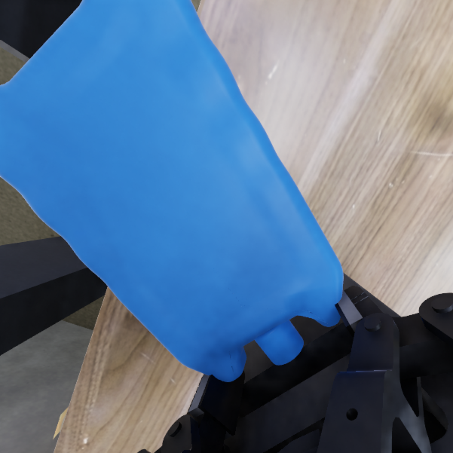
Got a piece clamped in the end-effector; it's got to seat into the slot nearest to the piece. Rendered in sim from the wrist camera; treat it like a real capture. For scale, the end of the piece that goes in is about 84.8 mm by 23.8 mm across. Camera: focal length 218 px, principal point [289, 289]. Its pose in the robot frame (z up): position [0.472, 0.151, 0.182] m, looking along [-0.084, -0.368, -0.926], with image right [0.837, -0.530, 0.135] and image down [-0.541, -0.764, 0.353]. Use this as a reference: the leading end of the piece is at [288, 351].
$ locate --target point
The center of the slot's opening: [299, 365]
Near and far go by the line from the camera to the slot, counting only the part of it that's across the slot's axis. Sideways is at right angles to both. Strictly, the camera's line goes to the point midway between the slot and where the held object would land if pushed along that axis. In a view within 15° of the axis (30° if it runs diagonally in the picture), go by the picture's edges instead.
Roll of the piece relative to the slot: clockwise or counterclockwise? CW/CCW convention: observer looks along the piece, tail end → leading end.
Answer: Clockwise
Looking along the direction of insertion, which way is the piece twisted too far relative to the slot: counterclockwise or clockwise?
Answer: clockwise
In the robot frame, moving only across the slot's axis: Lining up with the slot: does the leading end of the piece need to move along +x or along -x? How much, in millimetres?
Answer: -x, 1.6 mm
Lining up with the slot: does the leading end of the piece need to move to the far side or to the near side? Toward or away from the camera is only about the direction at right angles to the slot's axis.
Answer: Far side
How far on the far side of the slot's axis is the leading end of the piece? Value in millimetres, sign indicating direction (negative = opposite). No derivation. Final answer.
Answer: -5.2
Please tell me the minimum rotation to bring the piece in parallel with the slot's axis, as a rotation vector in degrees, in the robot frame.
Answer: [5, 0, 0]
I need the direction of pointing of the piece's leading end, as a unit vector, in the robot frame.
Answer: [-0.01, -1.00, 0.09]
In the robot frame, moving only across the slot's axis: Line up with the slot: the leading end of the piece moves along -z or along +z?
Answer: -z
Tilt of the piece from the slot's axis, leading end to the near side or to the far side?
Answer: Near side
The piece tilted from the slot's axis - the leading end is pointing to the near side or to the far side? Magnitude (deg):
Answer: Near side, 5°
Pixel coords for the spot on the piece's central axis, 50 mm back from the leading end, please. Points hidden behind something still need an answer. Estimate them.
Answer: [229, 271]
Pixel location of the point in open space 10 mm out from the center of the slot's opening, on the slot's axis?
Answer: [289, 353]
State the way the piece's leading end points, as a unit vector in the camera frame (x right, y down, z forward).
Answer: [0.53, 0.80, 0.29]
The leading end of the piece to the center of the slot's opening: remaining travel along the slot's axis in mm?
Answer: 15.1 mm
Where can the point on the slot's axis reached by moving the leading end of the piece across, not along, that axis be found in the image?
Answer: [284, 347]
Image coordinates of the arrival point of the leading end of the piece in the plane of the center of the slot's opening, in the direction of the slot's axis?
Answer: [303, 369]
